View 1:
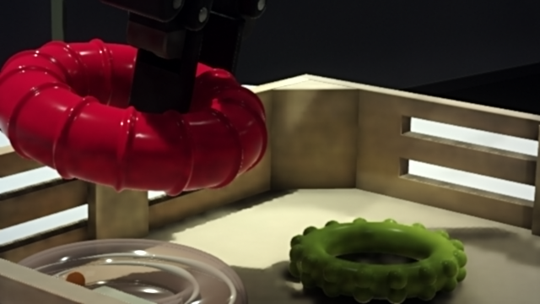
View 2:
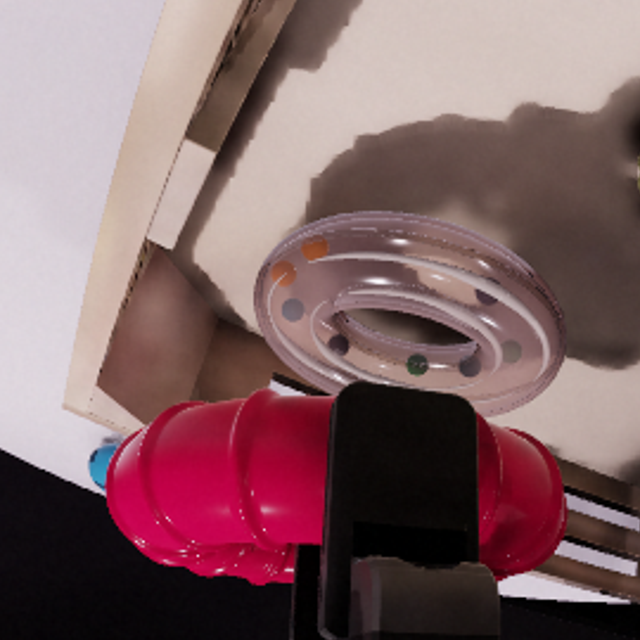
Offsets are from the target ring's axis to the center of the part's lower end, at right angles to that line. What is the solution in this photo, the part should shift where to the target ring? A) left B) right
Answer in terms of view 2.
B

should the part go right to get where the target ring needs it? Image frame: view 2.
yes

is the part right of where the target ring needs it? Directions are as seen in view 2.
no

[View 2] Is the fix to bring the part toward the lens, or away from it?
Away from the lens, 24.6 mm.

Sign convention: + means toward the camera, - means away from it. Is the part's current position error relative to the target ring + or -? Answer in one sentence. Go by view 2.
The error is +.

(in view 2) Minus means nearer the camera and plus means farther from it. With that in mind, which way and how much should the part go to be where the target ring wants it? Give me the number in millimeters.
+24.6 mm

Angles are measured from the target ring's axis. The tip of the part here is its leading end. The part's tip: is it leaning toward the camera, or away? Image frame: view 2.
toward

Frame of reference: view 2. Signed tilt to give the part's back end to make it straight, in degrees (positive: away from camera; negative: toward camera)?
-3°

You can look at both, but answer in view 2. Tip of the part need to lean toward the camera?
No

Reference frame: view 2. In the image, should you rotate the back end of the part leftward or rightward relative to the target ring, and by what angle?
Leftward, 11°

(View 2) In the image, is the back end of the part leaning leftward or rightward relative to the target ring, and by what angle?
Rightward, 11°
